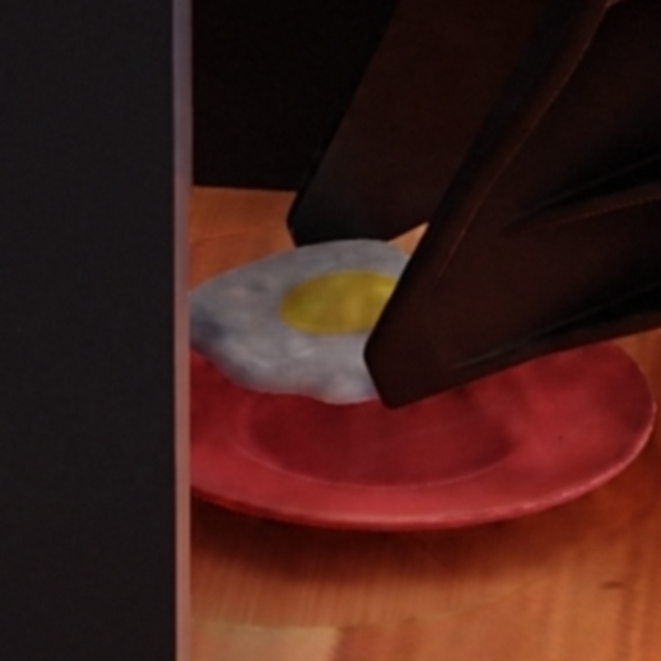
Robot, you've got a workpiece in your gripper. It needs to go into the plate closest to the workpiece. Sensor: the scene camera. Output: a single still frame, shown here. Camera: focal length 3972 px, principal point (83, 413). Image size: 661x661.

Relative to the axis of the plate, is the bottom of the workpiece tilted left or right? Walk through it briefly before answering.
Bottom at (347, 336)
10 mm back along its center line: (343, 283)
If it were straight, that would be at (348, 283)
The difference has a component of 4.5 px left
At about 5.87 px/mm, that's 4.5 / 5.87 = 0.8 mm
Its tail end leans asin(0.8 / 10) = 5° that way, so its bottom points right
Answer: right

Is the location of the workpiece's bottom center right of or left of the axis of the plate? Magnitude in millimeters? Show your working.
Bottom at (347, 336), plate at (377, 389)
Gap along the axis ≈ 10.5 mm
Pushed straight in, it lands at (346, 390)
Its miss has a component of 31.3 px left
Scale that way ≈ 5.8 px/mm
Offset = 31.3 / 5.8 = 5.4 mm
Answer: left, 5.4 mm

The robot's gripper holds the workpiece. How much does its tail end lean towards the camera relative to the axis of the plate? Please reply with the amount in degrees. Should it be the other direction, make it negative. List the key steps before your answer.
If it were straight, the workpiece would be seen about 64° from end-on
It's seen about 64° from end-on
Its tail end leans 64 - 64 = 0°
Answer: 0

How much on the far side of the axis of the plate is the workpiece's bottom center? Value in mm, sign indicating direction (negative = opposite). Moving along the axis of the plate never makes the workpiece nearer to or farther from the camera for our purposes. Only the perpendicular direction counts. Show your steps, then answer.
Bottom at (347, 336), plate at (377, 389)
Gap along the axis ≈ 10.5 mm
Pushed straight in, it lands at (346, 390)
Its miss has a component of 1.7 px towards the camera
Scale that way ≈ 2.56 px/mm
Offset = 1.7 / 2.56 = 0.7 mm
Answer: -0.7

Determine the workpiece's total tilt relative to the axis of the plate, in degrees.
4°
